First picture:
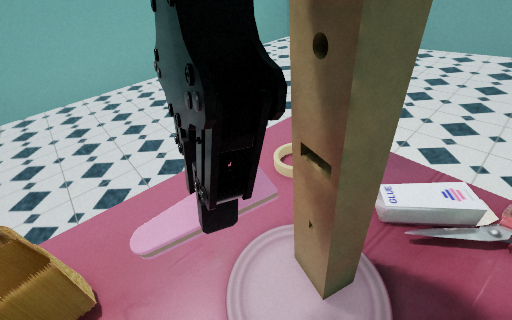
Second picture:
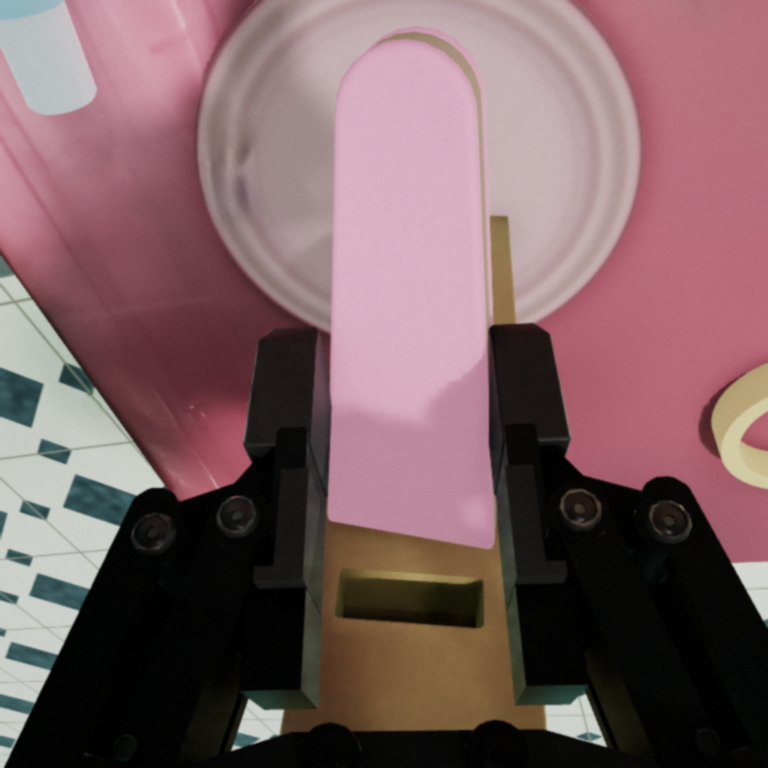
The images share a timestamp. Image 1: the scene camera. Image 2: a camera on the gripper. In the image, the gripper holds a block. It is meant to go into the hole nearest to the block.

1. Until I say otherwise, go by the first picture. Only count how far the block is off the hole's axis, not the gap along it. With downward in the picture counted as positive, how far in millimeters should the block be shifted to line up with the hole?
+2.2 mm
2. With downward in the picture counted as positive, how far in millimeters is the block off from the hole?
-2.2 mm
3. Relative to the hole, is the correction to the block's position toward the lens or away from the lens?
Away from the lens
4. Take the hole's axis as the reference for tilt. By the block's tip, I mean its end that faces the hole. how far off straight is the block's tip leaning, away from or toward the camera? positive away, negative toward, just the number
-4°
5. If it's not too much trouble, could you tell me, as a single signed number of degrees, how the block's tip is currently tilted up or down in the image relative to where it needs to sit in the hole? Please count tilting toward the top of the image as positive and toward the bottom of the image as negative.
+7°
